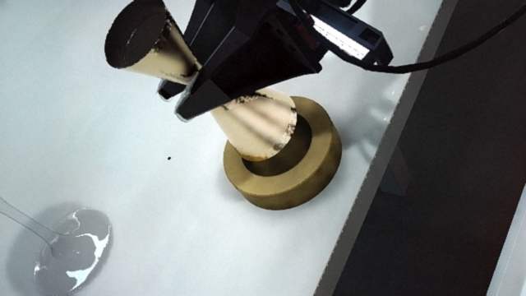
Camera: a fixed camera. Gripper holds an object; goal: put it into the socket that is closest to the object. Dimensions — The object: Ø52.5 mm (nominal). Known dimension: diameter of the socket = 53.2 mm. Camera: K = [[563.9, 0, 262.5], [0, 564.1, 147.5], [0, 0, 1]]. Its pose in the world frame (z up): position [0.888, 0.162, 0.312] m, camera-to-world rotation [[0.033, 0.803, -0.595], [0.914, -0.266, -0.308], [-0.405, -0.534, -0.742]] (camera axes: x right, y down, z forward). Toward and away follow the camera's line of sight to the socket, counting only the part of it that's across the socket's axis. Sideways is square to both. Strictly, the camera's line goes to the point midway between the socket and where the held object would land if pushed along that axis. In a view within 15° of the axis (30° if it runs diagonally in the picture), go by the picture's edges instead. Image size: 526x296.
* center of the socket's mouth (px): [275, 143]
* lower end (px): [263, 125]
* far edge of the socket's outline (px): [259, 120]
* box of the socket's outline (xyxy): [241, 111, 311, 176]
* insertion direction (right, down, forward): [0.41, 0.53, 0.74]
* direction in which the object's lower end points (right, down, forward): [0.54, 0.36, 0.76]
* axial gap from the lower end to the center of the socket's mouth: 15.4 mm
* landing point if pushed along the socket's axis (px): [272, 137]
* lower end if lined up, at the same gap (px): [266, 130]
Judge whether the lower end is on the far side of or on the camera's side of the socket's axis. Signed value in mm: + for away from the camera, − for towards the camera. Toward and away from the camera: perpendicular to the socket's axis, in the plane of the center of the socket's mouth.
+6.4
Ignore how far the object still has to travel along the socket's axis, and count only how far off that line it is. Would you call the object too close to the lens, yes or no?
No
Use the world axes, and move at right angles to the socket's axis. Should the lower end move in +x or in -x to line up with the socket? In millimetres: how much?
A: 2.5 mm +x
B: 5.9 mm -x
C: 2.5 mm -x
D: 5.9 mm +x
D
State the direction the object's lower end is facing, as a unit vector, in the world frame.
[-0.15, 0.16, -0.98]
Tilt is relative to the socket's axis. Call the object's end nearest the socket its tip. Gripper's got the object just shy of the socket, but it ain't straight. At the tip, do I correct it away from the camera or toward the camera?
Toward
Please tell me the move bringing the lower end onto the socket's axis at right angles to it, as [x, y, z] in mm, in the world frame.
[5.9, 2.5, 0.0]
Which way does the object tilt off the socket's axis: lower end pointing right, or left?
right
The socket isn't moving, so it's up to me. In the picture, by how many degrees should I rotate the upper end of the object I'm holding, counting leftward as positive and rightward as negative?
-12°
